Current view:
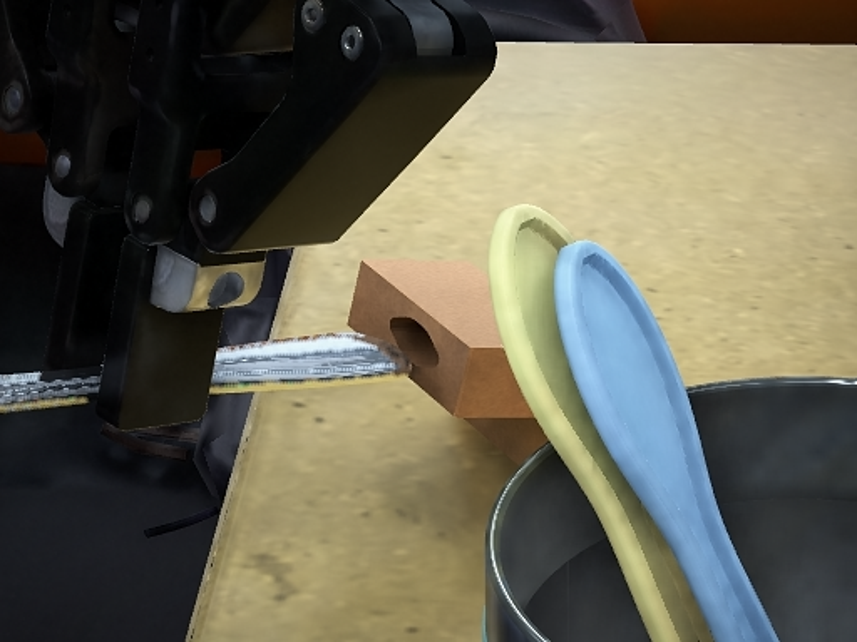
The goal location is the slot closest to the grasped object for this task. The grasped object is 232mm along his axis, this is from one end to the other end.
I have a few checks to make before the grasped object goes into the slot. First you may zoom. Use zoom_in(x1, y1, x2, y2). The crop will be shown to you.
zoom_in(60, 70, 530, 540)
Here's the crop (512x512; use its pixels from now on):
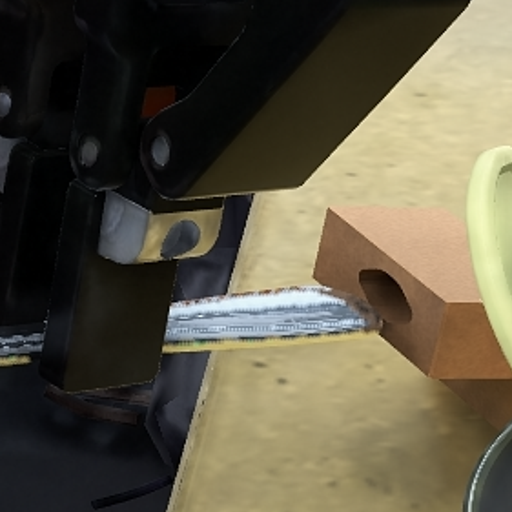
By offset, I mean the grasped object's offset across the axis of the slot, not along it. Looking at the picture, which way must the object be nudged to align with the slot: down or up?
Up
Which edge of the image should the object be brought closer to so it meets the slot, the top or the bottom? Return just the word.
top
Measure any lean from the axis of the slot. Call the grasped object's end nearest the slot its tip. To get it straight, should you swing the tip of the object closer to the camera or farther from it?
closer
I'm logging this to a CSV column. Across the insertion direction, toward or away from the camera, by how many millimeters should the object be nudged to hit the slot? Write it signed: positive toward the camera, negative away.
1
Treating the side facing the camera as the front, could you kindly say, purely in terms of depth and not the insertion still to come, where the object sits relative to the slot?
Behind it
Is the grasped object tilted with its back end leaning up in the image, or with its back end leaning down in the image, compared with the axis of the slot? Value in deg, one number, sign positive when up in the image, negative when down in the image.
-5
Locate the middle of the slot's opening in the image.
[385, 296]
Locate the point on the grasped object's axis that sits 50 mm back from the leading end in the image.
[164, 328]
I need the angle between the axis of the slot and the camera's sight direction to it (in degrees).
59 deg
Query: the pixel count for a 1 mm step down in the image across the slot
5.2
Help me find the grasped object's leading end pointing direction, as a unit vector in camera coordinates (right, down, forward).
[0.73, -0.07, 0.68]
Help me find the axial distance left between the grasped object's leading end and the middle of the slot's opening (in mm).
3 mm
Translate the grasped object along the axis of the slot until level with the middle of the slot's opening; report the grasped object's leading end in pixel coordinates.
[381, 308]
